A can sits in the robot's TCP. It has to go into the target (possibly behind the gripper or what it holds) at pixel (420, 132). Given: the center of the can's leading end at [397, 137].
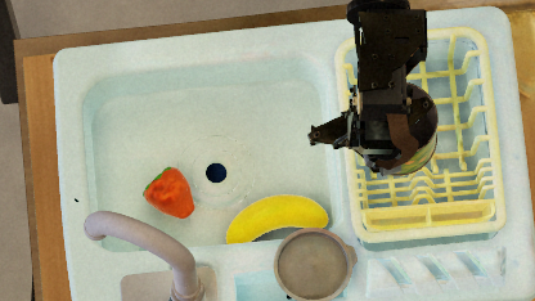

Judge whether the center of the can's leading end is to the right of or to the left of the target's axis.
left
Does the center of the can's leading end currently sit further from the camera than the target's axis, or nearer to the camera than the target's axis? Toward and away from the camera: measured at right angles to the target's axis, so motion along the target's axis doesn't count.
nearer
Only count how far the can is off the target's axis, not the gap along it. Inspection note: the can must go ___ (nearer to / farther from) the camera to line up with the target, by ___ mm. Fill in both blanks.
Farther from, 17.1 mm
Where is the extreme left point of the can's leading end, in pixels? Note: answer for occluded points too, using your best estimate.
[358, 133]
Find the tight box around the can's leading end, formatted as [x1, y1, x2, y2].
[357, 100, 437, 176]
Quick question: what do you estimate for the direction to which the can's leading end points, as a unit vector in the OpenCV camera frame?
[-0.01, 0.29, 0.96]
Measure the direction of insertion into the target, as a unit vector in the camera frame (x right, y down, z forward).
[-0.02, 0.28, 0.96]
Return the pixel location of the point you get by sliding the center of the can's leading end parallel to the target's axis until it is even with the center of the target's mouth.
[396, 148]
